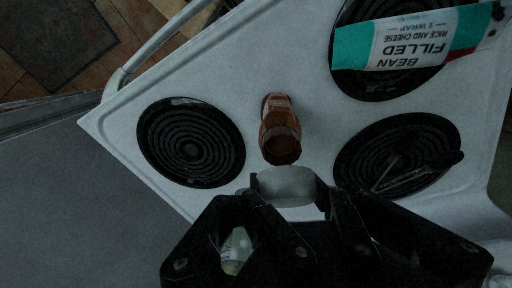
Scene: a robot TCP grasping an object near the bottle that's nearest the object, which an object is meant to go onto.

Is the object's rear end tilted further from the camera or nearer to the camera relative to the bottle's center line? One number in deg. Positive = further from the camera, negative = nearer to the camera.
26.9

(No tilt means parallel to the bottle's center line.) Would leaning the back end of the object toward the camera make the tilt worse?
No

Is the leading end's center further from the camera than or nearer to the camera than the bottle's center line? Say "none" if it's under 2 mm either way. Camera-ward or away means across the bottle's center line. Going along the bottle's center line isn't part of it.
none

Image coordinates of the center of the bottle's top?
(281, 151)

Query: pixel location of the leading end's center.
(284, 176)

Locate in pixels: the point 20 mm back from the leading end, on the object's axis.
(286, 198)

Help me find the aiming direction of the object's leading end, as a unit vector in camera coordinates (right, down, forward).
[-0.02, -0.84, 0.53]

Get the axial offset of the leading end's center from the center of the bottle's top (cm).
4.4 cm

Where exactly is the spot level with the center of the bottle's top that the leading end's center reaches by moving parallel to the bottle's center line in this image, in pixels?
(281, 151)

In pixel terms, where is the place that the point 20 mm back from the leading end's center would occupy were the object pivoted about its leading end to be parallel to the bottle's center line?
(286, 193)
